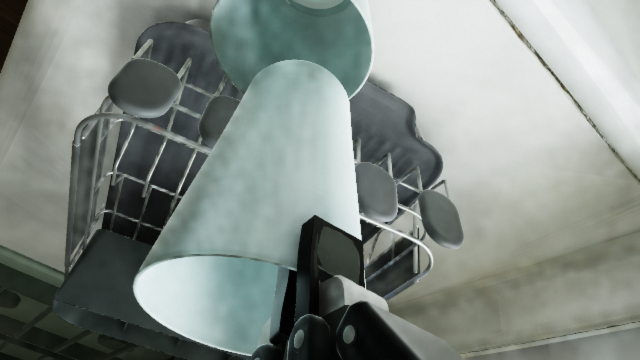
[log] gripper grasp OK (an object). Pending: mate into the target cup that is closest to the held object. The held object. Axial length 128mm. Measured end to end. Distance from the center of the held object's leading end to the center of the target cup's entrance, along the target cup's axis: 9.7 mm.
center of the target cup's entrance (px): (291, 50)
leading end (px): (299, 100)
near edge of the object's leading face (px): (312, 61)
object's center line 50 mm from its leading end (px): (284, 165)
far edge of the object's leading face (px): (288, 134)
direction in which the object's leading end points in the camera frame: [0.12, -0.75, 0.65]
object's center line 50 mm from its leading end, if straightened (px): (282, 165)
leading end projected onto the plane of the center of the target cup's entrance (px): (302, 90)
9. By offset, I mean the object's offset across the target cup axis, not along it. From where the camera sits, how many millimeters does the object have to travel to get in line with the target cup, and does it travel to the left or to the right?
12.2 mm, to the left
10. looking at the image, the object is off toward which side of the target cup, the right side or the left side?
the right side
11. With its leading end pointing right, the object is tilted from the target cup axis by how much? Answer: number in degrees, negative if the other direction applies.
-1
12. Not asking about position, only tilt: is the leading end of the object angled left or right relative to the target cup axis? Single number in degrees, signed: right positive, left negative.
-1
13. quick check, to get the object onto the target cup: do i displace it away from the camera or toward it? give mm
toward the camera, 23.1 mm
